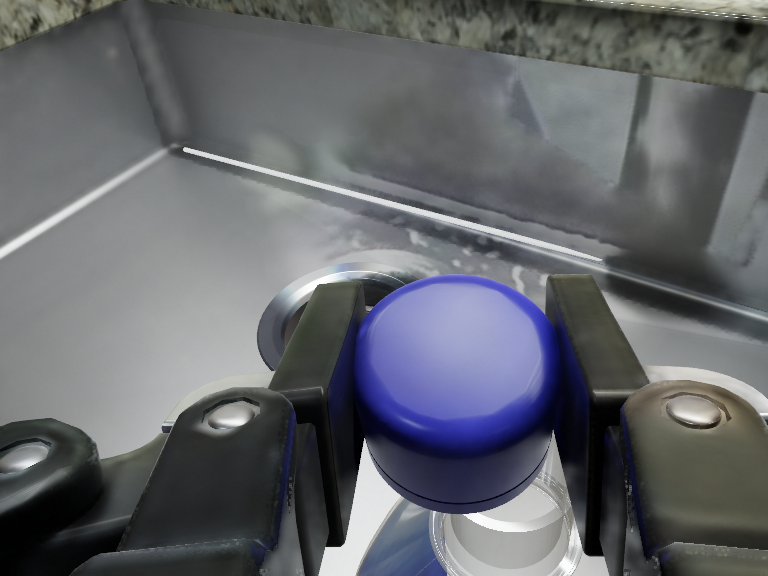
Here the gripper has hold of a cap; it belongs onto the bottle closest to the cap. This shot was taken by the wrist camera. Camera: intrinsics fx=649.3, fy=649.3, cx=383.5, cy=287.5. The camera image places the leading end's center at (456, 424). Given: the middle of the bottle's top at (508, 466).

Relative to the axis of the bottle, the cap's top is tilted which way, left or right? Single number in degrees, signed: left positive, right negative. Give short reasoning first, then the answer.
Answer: Leading end at (456, 424)
20 mm back along its center line: (453, 354)
If it were straight, that would be at (452, 339)
The difference has a component of 2.1 px right
At about 7.12 px/mm, that's 2.1 / 7.12 = 0.3 mm
Its top leans asin(0.3 / 20) = 1° that way, so its leading end points left
Answer: -1
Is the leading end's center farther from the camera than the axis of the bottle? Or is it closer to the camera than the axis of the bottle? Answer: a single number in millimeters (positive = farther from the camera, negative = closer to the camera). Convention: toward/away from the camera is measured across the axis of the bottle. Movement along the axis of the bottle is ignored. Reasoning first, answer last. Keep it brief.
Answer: Leading end at (456, 424), bottle at (508, 466)
Gap along the axis ≈ 15.5 mm
Pushed straight on, it lands at (459, 477)
Its miss has a component of 13.2 px closer to the camera
Scale that way ≈ 4.88 px/mm
Offset = 13.2 / 4.88 = 2.7 mm
Answer: -2.7
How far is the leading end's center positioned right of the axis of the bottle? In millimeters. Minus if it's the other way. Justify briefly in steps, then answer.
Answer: Leading end at (456, 424), bottle at (508, 466)
Gap along the axis ≈ 15.5 mm
Pushed straight on, it lands at (459, 477)
Its miss has a component of 49.0 px left
Scale that way ≈ 5.65 px/mm
Offset = 49.0 / 5.65 = 8.7 mm
Answer: -8.7
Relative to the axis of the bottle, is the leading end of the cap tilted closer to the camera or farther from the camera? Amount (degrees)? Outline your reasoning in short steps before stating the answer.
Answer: If it were straight, the cap would be seen about 36° from end-on
It's seen about 29° from end-on
Its top leans 36 - 29 = 7° closer to the camera, so its leading end points farther from the camera
Answer: 7° farther
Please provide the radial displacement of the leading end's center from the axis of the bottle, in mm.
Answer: 9.1
